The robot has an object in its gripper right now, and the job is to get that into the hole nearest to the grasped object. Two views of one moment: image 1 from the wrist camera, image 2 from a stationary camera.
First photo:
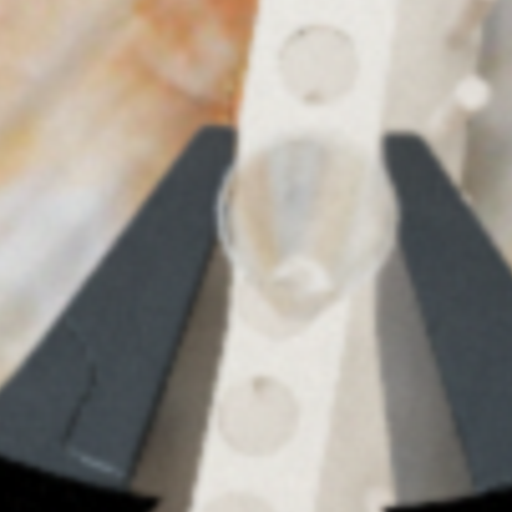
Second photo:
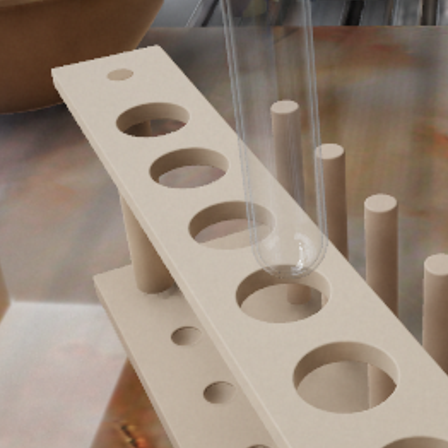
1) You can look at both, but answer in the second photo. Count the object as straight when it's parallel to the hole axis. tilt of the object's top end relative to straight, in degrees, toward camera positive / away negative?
-3°

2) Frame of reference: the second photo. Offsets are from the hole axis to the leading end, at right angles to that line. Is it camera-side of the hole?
No.

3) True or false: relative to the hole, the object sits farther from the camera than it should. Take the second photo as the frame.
True

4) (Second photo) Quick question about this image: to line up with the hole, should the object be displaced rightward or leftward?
It should be displaced leftward.

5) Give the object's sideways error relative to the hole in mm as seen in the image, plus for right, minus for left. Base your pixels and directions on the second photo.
+2.2 mm
